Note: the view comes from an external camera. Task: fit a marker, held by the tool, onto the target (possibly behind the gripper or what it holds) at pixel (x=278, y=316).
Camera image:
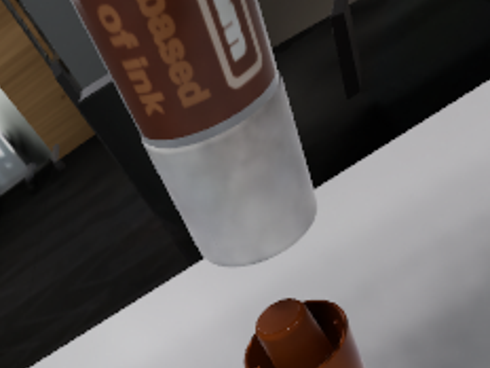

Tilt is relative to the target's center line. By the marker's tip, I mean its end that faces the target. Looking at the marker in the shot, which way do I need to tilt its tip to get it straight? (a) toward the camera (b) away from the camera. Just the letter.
a

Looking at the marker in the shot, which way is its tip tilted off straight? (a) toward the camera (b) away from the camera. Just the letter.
b

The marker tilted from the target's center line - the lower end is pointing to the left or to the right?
left

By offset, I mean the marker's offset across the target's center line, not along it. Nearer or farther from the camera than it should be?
farther

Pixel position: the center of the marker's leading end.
(257, 225)

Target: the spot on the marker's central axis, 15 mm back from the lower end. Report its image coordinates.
(212, 115)

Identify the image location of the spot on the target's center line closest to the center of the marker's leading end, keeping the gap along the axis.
(239, 253)

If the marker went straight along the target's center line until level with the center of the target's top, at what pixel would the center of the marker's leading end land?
(293, 289)
